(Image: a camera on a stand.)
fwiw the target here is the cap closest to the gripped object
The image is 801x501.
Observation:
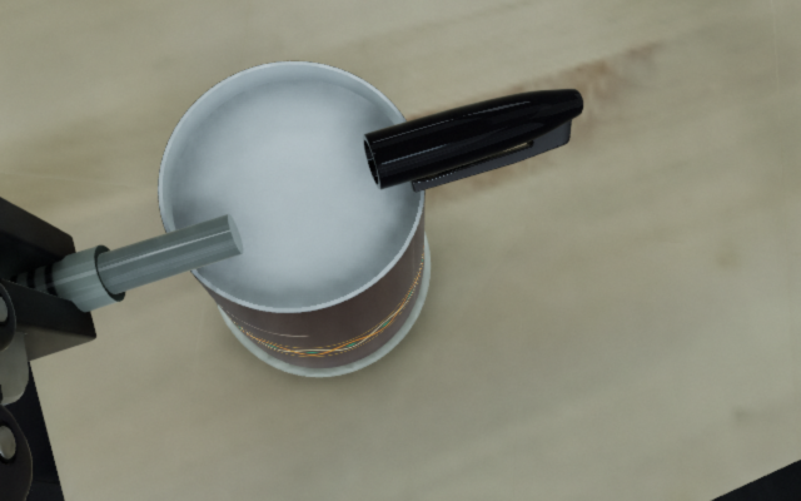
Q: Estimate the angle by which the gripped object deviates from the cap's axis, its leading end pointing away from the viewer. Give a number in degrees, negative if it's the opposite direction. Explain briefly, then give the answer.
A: Leading end at (235, 233)
30 mm back along its center line: (95, 278)
If it were straight, that would be at (92, 277)
The difference has a component of 2.6 px away from the viewer
At about 1.9 px/mm, that's 2.6 / 1.9 = 1.4 mm
Its rear end leans asin(1.4 / 30) = 3° that way, so its leading end points toward the viewer
So: -3
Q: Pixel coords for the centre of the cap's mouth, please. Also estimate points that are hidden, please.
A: (371, 162)
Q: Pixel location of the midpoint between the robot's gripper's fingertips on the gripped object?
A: (33, 302)
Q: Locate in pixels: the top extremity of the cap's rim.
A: (364, 139)
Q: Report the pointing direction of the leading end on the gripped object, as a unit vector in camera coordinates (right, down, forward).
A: [0.95, -0.31, 0.08]
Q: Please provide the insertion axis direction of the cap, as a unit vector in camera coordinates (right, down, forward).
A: [0.94, -0.30, 0.13]
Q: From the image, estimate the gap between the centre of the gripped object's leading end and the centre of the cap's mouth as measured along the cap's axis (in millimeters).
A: 32.5
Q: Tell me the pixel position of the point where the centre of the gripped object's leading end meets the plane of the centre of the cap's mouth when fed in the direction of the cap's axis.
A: (381, 189)
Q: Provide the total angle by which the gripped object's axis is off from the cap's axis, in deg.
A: 3
